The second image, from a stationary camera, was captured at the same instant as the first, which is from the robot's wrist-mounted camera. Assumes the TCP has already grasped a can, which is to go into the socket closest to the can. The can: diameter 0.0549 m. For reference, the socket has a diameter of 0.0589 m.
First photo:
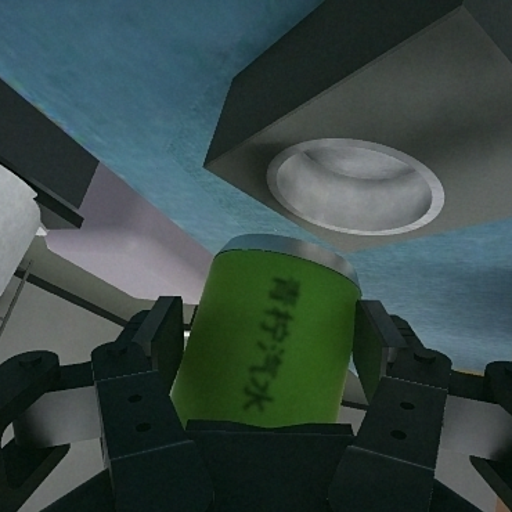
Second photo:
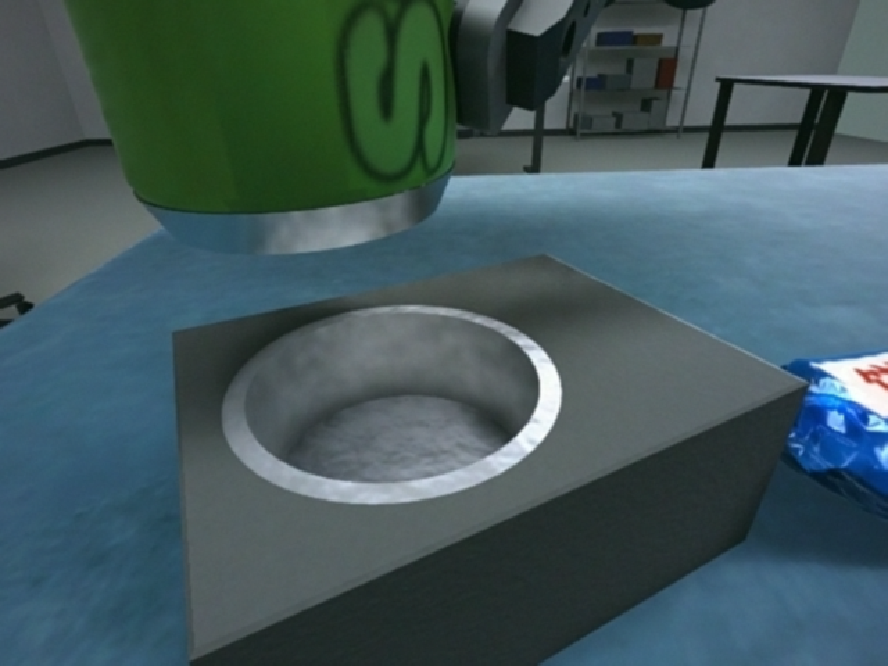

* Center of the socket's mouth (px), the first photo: (350, 194)
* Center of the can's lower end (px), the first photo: (290, 263)
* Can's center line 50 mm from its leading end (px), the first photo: (255, 399)
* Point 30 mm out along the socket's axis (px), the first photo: (335, 264)
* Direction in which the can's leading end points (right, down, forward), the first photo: [0.26, -0.92, 0.28]
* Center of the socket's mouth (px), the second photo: (395, 376)
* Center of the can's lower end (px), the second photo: (310, 206)
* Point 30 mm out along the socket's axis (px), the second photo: (384, 235)
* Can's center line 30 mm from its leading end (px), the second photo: (277, 15)
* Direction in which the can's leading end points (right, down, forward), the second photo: [0.04, 0.86, 0.51]
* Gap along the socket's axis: 33.5 mm
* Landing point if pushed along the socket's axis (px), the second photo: (333, 358)
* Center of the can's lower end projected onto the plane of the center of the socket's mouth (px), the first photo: (310, 184)
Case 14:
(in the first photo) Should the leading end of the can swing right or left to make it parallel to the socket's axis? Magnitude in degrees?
0 degrees
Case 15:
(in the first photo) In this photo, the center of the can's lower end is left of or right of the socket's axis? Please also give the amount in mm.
Left, 15.9 mm
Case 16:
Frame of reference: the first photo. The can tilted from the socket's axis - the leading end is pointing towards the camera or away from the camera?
Towards
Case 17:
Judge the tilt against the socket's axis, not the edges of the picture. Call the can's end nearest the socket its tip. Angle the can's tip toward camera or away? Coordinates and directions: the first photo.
away
